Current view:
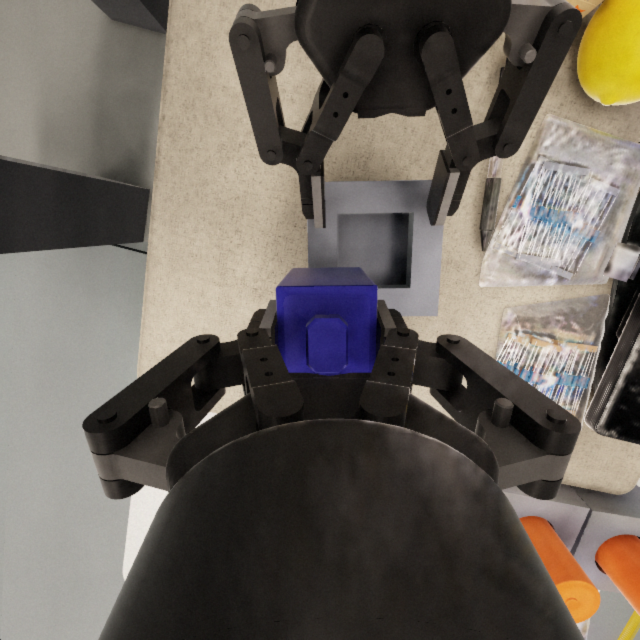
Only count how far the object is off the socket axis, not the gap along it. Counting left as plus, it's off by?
31.5 mm

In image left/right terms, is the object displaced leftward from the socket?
Yes

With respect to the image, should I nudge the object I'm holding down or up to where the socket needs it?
up
